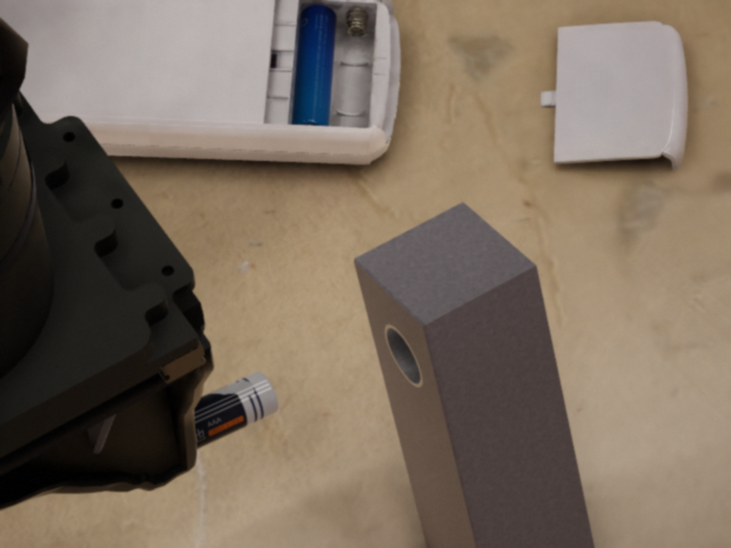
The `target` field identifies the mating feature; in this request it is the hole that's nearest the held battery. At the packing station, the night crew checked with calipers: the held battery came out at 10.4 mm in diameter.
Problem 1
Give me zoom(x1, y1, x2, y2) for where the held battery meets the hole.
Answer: zoom(160, 230, 470, 540)
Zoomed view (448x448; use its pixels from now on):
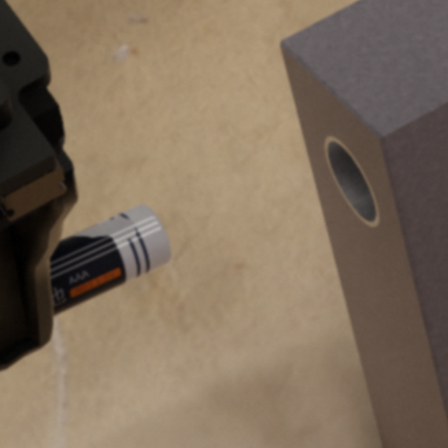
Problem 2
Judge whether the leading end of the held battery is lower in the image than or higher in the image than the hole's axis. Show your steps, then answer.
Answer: Leading end at [157, 232], hole at [351, 181]
Gap along the axis ≈ 32.4 mm
Pushed straight in, it lands at [330, 140]
Its miss has a component of 46.4 px toward the top of the picture
Scale that way ≈ 6.22 px/mm
Offset = 46.4 / 6.22 = 7.5 mm
=> higher
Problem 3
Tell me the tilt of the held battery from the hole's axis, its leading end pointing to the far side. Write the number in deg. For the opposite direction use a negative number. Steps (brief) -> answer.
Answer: Leading end at [157, 232]
10 mm back along its center line: [102, 257]
If it were straight, that would be at [102, 261]
The difference has a component of 1.1 px to the near side
At about 1.44 px/mm, that's 1.1 / 1.44 = 0.8 mm
Its tail end leans asin(0.8 / 10) = 5° that way, so its leading end points to the far side
=> 5
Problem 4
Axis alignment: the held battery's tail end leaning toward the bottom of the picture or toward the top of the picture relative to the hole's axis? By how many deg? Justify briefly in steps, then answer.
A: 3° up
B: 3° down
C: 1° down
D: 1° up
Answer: Leading end at [157, 232]
10 mm back along its center line: [102, 257]
If it were straight, that would be at [102, 261]
The difference has a component of 3.6 px toward the top of the picture
At about 6.34 px/mm, that's 3.6 / 6.34 = 0.6 mm
Its tail end leans asin(0.6 / 10) = 3° that way, so its leading end points toward the bottom of the picture
=> A
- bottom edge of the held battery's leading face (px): [171, 262]
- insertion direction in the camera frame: [0.85, -0.44, 0.29]
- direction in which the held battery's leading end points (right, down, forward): [0.85, -0.38, 0.35]
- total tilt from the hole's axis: 5°
